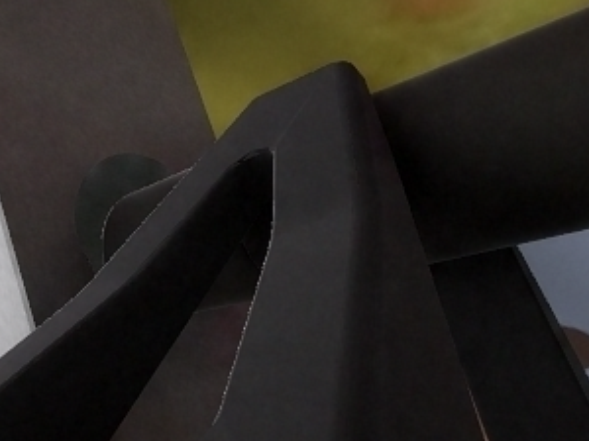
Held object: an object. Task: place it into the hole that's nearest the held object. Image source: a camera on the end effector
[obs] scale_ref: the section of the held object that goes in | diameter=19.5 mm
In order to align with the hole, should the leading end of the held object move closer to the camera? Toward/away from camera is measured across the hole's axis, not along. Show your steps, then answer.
Leading end at (148, 255), hole at (145, 229)
Gap along the axis ≈ 2.3 mm
Pushed straight in, it lands at (138, 260)
Its miss has a component of 21.2 px closer to the camera
Scale that way ≈ 5.37 px/mm
Offset = 21.2 / 5.37 = 3.9 mm
Answer: no

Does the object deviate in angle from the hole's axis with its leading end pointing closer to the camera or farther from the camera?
closer

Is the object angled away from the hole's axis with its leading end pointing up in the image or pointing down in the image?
up

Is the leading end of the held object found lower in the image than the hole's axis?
yes

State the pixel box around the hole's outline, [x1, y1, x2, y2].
[75, 153, 210, 310]

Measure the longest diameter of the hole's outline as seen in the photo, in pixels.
165

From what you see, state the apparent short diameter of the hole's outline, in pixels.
125

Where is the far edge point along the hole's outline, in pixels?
(197, 201)

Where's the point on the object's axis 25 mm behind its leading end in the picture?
(286, 212)

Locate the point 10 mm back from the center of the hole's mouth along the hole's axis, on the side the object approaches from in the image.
(187, 205)

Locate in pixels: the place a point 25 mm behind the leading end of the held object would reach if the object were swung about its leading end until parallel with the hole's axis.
(265, 192)
